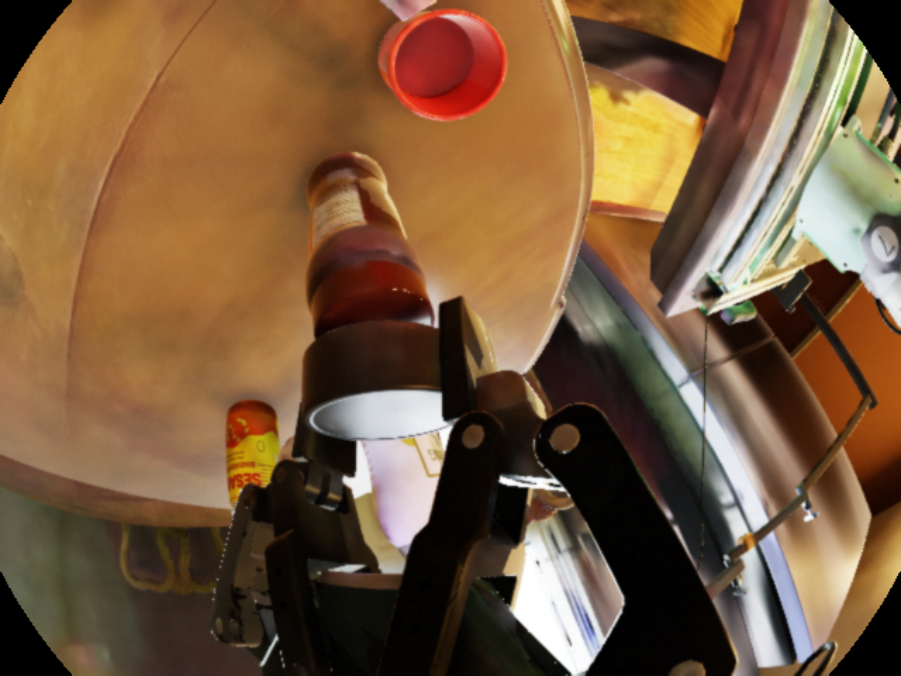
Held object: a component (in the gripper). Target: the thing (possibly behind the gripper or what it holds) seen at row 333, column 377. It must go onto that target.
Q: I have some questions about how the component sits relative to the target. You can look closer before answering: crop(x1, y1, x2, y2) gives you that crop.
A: crop(260, 210, 500, 450)
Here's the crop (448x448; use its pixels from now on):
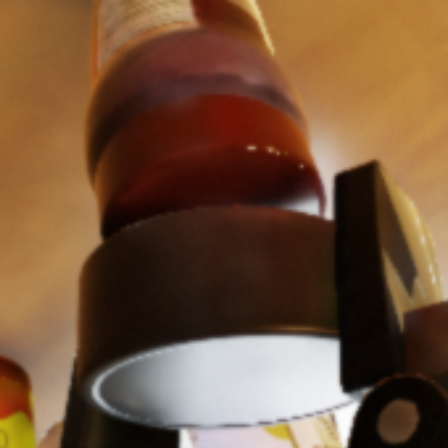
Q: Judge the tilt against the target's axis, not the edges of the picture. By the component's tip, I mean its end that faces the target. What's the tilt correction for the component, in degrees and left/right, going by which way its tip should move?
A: 9.3° left
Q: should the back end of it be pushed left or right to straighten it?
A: right
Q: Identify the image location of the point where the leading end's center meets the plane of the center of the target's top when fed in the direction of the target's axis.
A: (217, 229)
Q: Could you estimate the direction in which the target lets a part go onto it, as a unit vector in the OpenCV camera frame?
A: [-0.31, -0.76, 0.56]
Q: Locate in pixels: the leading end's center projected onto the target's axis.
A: (232, 285)
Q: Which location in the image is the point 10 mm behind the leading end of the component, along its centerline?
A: (235, 340)
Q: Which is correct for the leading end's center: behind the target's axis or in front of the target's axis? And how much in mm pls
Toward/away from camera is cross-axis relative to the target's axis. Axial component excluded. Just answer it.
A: 0.5 mm in front
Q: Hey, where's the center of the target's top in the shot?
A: (218, 230)
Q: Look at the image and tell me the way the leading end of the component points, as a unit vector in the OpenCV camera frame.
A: [-0.15, -0.86, 0.48]
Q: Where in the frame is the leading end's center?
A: (231, 284)
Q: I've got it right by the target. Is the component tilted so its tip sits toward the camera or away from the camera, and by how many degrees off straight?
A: Tip toward the camera, 7.3°
